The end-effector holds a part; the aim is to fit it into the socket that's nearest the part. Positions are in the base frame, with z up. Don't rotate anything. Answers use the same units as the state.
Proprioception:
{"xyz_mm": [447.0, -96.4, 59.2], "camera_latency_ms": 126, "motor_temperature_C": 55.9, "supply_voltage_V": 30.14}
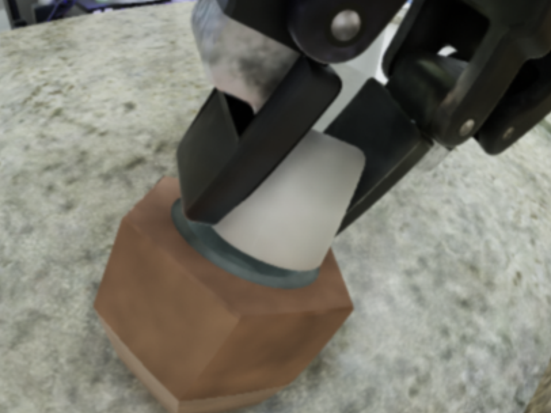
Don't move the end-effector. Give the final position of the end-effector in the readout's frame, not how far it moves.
[447.0, -96.4, 59.2]
